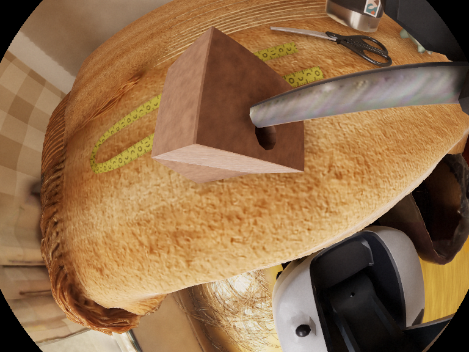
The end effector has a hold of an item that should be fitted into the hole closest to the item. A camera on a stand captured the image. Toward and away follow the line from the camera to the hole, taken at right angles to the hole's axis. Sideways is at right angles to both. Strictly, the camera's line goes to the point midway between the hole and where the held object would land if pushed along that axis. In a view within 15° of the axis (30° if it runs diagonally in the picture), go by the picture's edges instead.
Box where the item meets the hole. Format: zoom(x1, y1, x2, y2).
zoom(160, 30, 370, 240)
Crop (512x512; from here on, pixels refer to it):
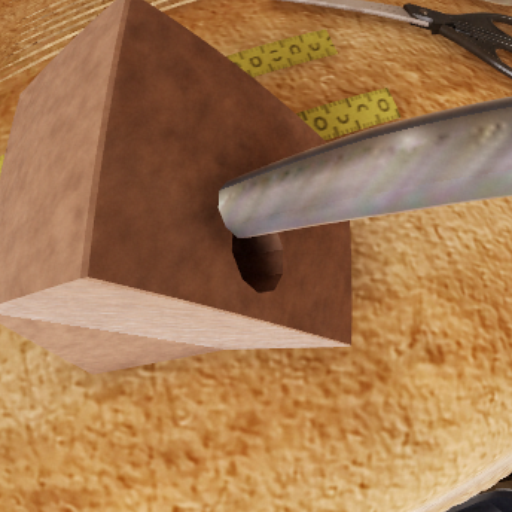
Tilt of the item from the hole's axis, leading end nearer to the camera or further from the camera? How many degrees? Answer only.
0 degrees
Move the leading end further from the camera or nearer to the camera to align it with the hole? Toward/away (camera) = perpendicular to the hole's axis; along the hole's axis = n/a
Further
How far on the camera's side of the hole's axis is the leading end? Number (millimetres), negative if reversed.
9.4
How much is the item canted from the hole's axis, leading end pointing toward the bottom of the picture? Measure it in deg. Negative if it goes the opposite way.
1
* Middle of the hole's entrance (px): (259, 250)
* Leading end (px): (238, 209)
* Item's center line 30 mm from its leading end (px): (417, 164)
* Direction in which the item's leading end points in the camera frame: [-0.69, 0.02, 0.72]
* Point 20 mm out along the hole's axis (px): (358, 232)
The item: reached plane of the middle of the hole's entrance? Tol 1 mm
No
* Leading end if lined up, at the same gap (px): (278, 246)
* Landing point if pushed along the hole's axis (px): (218, 215)
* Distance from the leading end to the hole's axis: 12.2 mm
